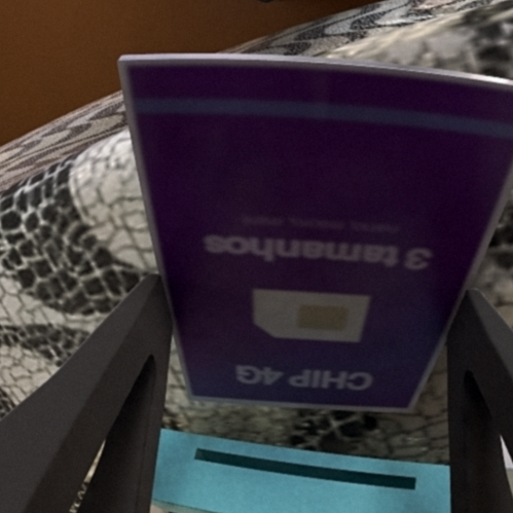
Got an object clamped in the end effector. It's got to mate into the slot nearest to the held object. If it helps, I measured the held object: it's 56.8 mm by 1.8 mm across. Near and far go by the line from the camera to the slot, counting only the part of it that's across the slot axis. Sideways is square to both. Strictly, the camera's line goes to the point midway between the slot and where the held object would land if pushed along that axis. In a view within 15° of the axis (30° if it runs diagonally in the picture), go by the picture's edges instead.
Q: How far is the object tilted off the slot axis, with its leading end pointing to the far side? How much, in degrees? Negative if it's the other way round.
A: -1

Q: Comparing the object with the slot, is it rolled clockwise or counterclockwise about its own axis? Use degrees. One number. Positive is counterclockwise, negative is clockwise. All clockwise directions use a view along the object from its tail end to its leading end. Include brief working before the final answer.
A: Across its leading end, its midline runs from [189, 397] to [410, 410]
Matched to the slot, that would run from [193, 383] to [410, 424]
So it's rolled about 8° counterclockwise
=> 8

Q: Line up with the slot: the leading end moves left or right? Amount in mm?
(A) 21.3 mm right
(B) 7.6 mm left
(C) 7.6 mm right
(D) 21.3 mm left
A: B

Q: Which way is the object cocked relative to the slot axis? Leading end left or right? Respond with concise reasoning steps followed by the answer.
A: Leading end at [300, 405]
50 mm back along its center line: [315, 275]
If it were straight, that would be at [256, 303]
The difference has a component of 66.4 px right
At about 5.69 px/mm, that's 66.4 / 5.69 = 11.7 mm
Its tail end leans asin(11.7 / 50) = 14° that way, so its leading end points left
=> Left

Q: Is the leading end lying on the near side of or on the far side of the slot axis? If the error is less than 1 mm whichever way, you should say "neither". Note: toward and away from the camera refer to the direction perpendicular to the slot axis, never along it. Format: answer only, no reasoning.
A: Far side

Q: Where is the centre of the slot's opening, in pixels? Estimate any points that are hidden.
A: [301, 470]

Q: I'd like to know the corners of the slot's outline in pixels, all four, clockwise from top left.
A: [196, 448], [416, 477], [414, 489], [194, 459]

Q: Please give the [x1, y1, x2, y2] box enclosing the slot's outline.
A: [194, 448, 416, 489]

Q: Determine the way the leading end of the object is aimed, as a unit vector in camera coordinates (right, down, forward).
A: [-0.02, 0.61, 0.79]

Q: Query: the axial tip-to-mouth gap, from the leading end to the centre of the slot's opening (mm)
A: 6.4

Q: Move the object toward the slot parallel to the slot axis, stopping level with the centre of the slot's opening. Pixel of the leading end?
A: [304, 413]
